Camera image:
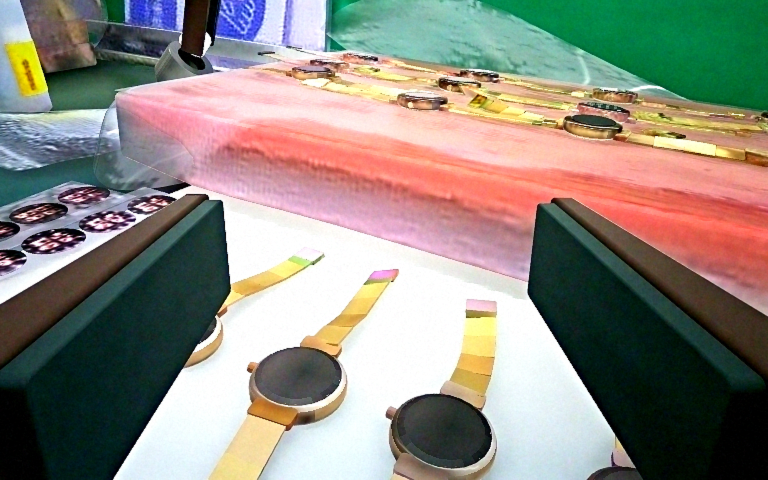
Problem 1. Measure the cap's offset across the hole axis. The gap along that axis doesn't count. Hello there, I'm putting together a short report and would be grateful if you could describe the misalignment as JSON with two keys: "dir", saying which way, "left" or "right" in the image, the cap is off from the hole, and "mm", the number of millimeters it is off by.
{"dir": "left", "mm": 7}
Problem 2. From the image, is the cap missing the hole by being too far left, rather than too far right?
Yes
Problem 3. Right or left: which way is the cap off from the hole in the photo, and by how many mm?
Left, 7 mm
